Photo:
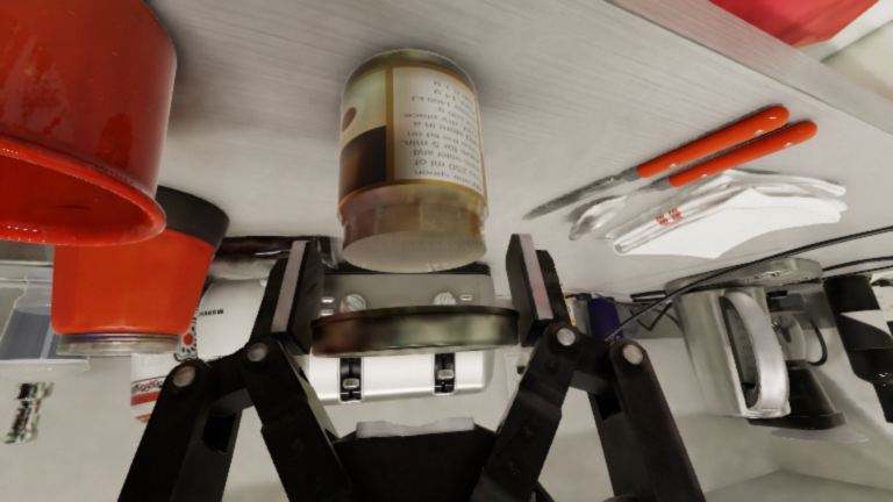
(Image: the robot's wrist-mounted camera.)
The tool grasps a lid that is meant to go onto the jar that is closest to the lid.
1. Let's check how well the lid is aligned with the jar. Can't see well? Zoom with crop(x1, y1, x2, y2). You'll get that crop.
crop(200, 60, 600, 460)
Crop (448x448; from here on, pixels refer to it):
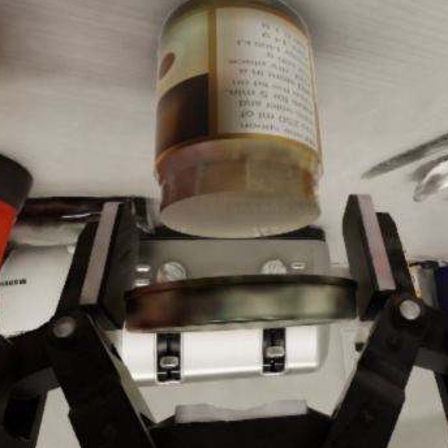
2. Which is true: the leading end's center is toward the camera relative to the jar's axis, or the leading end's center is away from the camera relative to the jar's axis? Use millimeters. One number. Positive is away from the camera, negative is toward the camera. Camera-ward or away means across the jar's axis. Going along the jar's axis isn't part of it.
-29
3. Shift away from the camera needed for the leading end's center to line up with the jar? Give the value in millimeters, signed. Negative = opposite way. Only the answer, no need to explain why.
29
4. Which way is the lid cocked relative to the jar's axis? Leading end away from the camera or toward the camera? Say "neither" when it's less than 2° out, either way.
neither
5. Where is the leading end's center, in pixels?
x=243, y=291
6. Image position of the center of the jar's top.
x=241, y=218
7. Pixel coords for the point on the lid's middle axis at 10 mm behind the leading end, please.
x=244, y=322
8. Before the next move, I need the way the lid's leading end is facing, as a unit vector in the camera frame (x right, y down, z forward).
[-0.06, -0.96, 0.29]
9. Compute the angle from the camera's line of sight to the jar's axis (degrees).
73°
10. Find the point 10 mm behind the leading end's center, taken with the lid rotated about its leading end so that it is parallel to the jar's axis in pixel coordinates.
x=244, y=322
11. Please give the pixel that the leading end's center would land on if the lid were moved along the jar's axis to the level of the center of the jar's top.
x=240, y=195
